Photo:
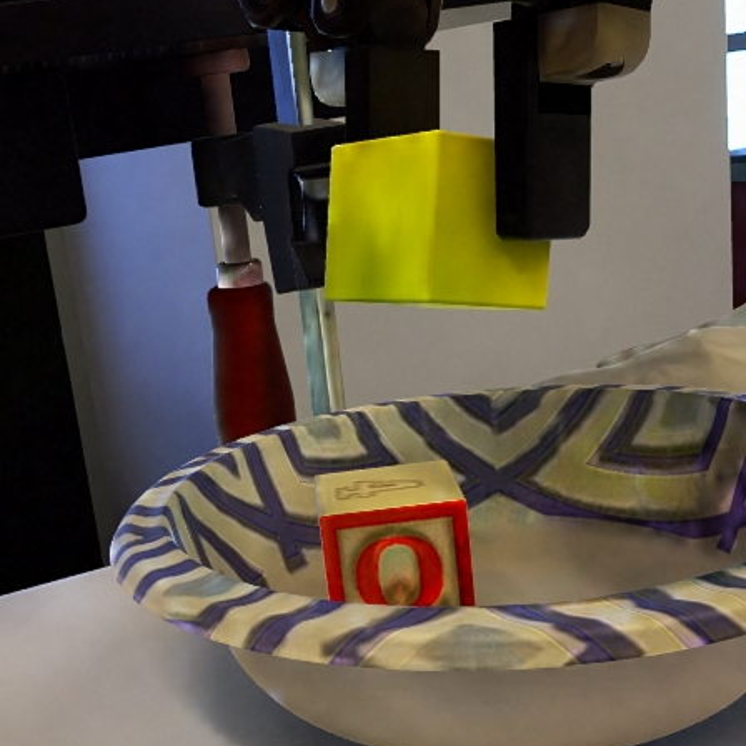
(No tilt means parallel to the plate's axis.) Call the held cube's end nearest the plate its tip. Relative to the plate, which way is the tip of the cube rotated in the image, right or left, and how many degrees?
Left, 8 degrees
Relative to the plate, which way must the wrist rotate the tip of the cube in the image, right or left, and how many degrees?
Right, 8 degrees
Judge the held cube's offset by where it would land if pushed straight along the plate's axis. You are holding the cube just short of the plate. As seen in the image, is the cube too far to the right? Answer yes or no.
No
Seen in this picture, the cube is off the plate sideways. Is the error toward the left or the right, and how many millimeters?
Toward the left, 8.4 mm
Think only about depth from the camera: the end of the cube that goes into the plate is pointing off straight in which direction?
Toward the camera
